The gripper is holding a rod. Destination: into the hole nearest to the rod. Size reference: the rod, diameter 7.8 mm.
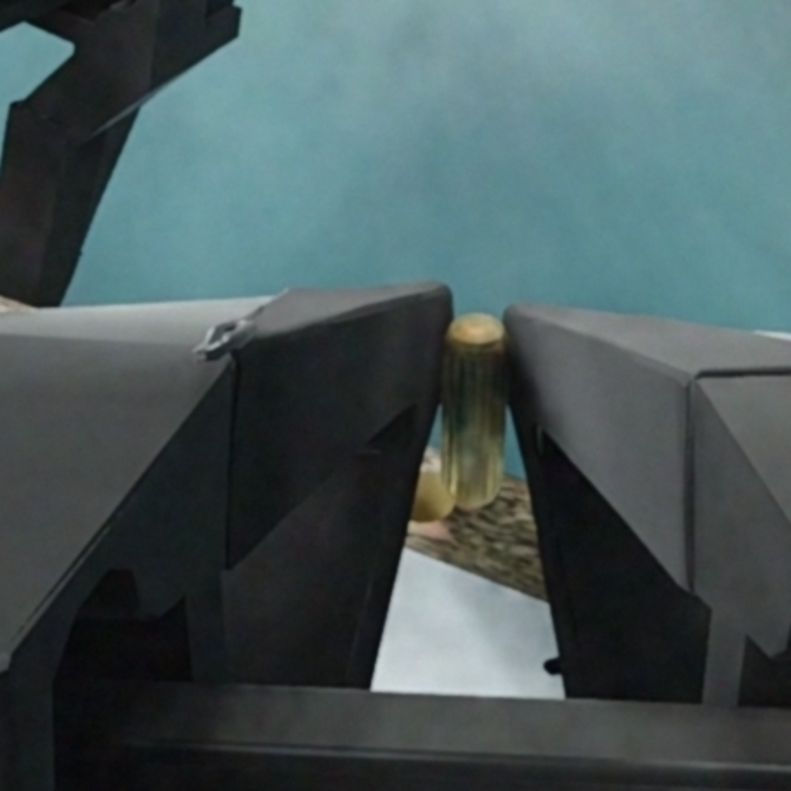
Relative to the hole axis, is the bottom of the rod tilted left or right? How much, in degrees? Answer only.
left, 1.1°

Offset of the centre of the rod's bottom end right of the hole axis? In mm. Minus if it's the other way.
6.0

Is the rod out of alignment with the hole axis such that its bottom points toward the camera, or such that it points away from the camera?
toward

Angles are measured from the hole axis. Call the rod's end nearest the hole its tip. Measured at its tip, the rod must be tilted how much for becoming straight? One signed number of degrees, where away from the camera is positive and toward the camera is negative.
+6.5°

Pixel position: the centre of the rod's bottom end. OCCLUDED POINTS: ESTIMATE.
[471, 491]

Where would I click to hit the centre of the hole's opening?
[423, 497]

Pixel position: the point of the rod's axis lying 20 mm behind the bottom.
[475, 361]

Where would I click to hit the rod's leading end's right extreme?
[499, 491]

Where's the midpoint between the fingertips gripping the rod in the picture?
[477, 323]

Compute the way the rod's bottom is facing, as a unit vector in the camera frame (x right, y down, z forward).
[-0.02, 0.89, 0.46]

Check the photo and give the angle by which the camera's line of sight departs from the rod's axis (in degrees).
46.2°

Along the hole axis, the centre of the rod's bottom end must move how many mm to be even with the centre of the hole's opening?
1.5 mm

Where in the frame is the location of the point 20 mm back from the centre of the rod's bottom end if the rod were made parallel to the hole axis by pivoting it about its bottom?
[472, 374]

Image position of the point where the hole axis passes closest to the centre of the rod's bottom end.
[423, 489]

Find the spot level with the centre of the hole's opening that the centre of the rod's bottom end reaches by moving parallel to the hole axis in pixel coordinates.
[471, 499]

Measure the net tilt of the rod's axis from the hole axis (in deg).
6.6°
